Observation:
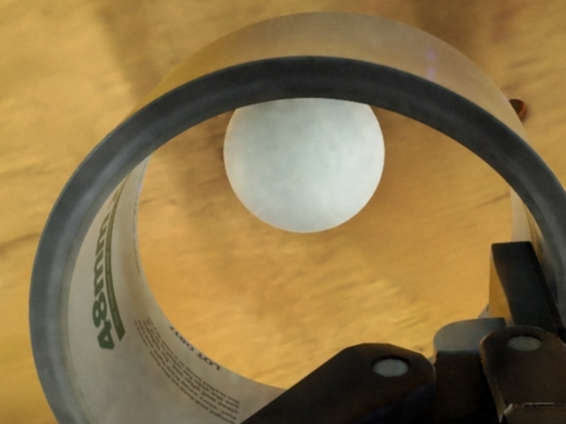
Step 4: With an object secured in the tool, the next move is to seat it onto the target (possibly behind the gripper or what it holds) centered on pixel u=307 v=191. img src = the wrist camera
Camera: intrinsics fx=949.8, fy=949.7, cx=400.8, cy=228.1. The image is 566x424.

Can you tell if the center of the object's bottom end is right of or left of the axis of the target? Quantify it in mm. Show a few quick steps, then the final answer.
Leading end at [322, 226], target at [307, 191]
Gap along the axis ≈ 24.1 mm
Pushed straight on, it lands at [317, 171]
Its miss has a component of 11.9 px right
Scale that way ≈ 4.34 px/mm
Offset = 11.9 / 4.34 = 2.7 mm
Answer: 2.7 mm right

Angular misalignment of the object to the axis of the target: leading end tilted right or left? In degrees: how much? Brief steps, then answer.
Leading end at [322, 226]
30 mm back along its center line: [314, 284]
If it were straight, that would be at [331, 313]
The difference has a component of 14.2 px left
At about 5.55 px/mm, that's 14.2 / 5.55 = 2.6 mm
Its tail end leans asin(2.6 / 30) = 5° that way, so its leading end points right
Answer: 5° right

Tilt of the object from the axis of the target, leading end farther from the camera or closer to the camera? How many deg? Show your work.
Leading end at [322, 226]
30 mm back along its center line: [314, 284]
If it were straight, that would be at [331, 313]
The difference has a component of 27.7 px closer to the camera
At about 4.46 px/mm, that's 27.7 / 4.46 = 6.2 mm
Its tail end leans asin(6.2 / 30) = 12° that way, so its leading end points farther from the camera
Answer: 12° farther

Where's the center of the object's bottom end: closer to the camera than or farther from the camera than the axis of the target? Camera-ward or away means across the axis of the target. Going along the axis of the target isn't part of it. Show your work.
Leading end at [322, 226], target at [307, 191]
Gap along the axis ≈ 24.1 mm
Pushed straight on, it lands at [317, 171]
Its miss has a component of 19.7 px closer to the camera
Scale that way ≈ 3.77 px/mm
Offset = 19.7 / 3.77 = 5.2 mm
Answer: Closer
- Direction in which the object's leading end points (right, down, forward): [-0.03, -0.35, 0.94]
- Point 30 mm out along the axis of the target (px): [312, 264]
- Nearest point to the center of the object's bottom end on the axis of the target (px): [311, 248]
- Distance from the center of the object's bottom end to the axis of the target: 5.9 mm
